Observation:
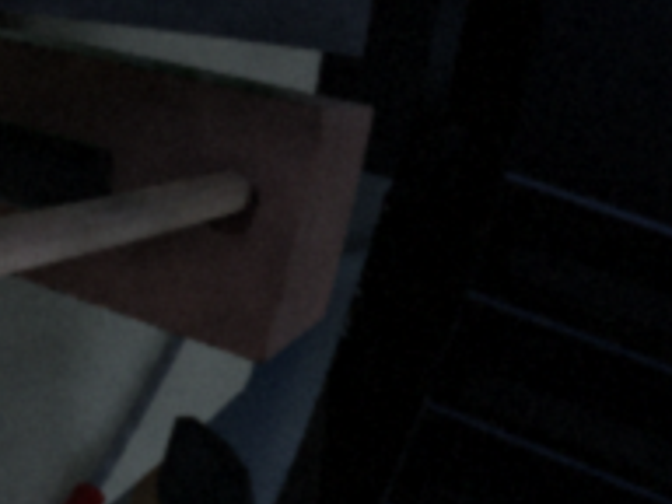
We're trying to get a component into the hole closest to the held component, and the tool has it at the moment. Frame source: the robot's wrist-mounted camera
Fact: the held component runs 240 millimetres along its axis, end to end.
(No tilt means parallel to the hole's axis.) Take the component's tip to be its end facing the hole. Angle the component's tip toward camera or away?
away

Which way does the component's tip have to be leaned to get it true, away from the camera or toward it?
Away

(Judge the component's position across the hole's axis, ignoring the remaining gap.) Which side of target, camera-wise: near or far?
Near.

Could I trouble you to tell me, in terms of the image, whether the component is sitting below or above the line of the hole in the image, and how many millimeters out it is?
Above, 2.9 mm
